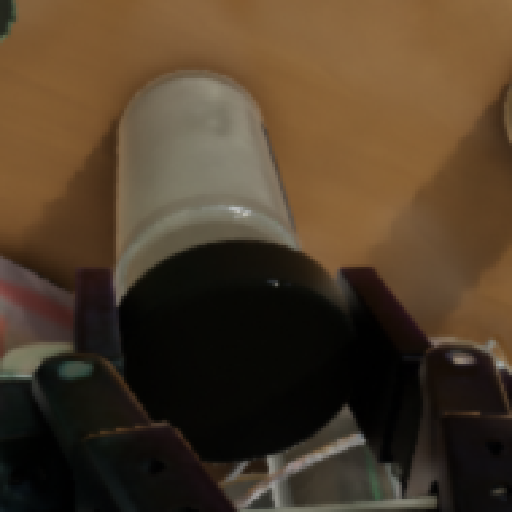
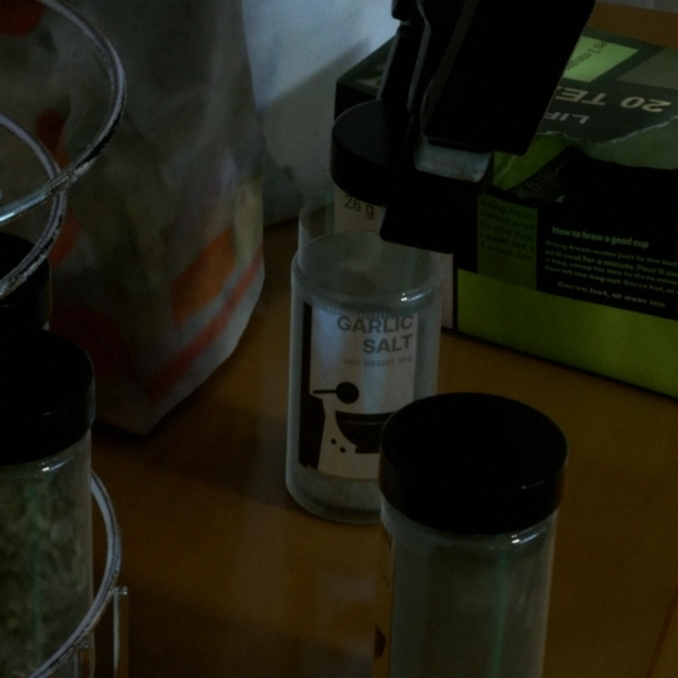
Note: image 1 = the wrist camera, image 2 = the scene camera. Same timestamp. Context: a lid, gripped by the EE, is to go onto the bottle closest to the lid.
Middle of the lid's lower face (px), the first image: (229, 337)
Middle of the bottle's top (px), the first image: (212, 291)
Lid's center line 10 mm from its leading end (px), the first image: (236, 373)
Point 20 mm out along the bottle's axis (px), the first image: (219, 351)
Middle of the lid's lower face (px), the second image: (411, 172)
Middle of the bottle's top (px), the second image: (368, 262)
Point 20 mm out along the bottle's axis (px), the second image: (371, 198)
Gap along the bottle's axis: 0.028 m
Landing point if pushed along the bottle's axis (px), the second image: (406, 262)
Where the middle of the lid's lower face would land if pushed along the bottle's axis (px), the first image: (217, 251)
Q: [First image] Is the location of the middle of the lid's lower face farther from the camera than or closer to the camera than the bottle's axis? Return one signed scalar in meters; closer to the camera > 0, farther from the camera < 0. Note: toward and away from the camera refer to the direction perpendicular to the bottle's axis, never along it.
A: 0.010
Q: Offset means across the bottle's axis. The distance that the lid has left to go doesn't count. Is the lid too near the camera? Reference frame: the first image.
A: Yes
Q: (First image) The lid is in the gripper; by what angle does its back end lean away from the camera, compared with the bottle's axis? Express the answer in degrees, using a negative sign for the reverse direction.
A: 0
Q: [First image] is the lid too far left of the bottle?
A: no
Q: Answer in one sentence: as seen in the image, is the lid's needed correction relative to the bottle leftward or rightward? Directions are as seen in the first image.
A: Its needed correction is leftward.
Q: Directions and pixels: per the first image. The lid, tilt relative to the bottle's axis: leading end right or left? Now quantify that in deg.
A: Left, 1°
